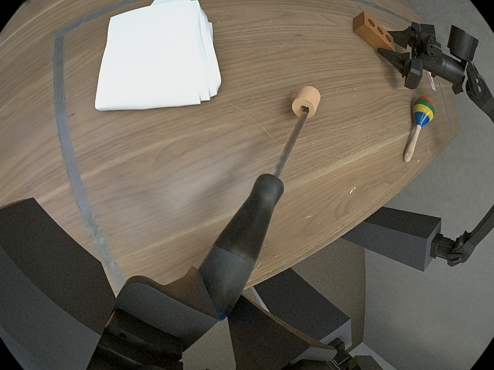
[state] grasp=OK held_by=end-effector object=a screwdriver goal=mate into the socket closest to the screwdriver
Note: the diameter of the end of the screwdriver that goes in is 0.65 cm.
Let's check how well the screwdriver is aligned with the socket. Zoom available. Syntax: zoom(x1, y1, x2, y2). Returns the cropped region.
zoom(270, 40, 370, 140)
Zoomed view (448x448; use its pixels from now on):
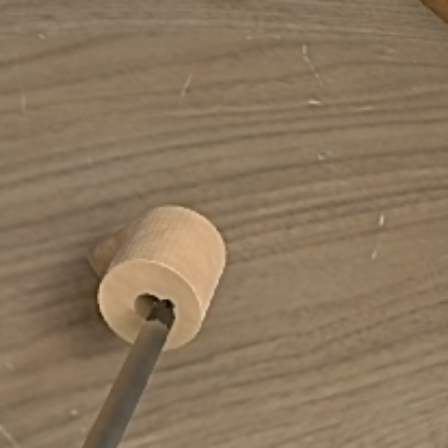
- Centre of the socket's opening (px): (149, 307)
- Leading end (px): (168, 302)
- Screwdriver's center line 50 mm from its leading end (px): (111, 423)
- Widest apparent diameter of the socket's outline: 32 px
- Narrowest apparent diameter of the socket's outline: 25 px
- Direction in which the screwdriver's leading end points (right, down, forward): [0.44, -0.77, 0.46]
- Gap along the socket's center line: 0.9 mm
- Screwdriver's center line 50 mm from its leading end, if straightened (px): (111, 422)
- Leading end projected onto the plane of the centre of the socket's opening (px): (169, 300)
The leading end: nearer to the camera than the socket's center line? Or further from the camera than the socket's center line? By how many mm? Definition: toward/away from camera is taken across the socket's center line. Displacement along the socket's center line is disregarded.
Nearer, 4.8 mm
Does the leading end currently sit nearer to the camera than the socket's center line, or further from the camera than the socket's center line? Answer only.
Nearer
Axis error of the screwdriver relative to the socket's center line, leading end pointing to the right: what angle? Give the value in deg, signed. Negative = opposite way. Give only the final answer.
0
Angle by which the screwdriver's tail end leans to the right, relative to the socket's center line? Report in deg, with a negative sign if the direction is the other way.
0
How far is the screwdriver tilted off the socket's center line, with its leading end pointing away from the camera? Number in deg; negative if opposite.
0
